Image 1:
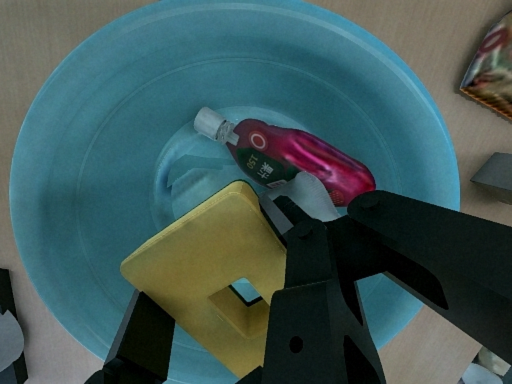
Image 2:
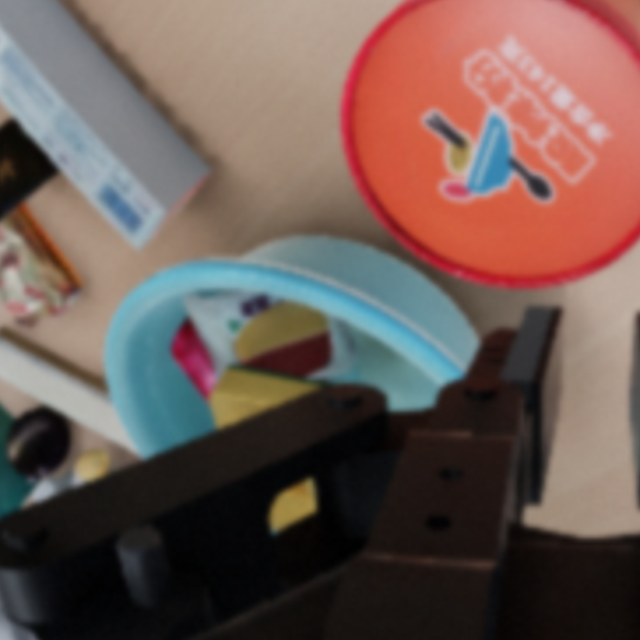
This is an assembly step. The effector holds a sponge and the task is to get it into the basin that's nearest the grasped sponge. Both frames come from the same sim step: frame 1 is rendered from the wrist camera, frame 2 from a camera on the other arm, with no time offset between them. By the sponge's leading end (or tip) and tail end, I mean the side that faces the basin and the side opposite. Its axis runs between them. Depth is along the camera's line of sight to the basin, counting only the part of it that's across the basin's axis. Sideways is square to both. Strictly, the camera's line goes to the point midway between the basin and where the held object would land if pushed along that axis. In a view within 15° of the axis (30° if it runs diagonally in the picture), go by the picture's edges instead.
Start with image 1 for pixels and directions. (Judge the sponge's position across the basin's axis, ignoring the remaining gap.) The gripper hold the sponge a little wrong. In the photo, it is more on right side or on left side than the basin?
Right side
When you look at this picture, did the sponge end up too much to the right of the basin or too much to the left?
right
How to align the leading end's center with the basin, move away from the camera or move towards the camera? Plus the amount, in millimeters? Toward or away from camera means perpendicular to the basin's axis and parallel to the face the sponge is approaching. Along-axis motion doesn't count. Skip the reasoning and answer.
Towards, 10.7 mm
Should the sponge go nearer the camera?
Yes
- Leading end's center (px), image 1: [245, 273]
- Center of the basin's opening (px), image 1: [242, 251]
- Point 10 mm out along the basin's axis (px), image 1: [242, 262]
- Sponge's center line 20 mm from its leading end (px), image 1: [245, 301]
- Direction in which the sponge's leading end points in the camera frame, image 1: [-0.03, -0.32, 0.95]
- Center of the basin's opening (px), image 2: [301, 446]
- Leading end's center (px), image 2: [301, 443]
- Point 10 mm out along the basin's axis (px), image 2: [294, 460]
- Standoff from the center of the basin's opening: 6.0 mm
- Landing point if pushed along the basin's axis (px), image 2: [305, 435]
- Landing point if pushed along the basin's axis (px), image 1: [245, 266]
